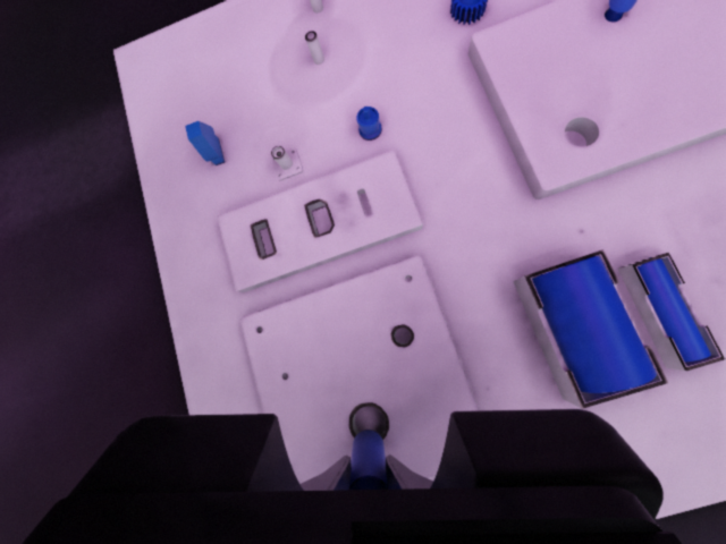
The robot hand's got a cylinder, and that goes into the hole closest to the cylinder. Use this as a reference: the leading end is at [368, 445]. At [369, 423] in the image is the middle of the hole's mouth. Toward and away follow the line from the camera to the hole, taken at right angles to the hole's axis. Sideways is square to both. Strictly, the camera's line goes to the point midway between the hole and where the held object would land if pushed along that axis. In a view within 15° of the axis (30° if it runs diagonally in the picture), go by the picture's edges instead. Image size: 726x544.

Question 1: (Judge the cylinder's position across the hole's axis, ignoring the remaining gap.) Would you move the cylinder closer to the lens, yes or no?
Yes
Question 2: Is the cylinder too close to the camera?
No.
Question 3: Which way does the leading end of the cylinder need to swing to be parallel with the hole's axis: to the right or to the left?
Right
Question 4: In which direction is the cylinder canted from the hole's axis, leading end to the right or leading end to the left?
Left
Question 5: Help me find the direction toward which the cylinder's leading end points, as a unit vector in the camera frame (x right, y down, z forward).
[0.01, 0.10, 0.99]
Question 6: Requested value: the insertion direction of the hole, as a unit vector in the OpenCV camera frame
[0.14, 0.16, 0.98]
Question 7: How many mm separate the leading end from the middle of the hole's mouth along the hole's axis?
4.8 mm
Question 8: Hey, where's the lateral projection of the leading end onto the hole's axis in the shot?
[367, 426]
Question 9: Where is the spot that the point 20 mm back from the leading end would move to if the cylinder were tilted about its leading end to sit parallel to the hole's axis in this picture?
[362, 460]
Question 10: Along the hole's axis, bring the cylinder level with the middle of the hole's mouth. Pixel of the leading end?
[369, 442]
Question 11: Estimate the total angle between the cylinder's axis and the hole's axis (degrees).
8.2
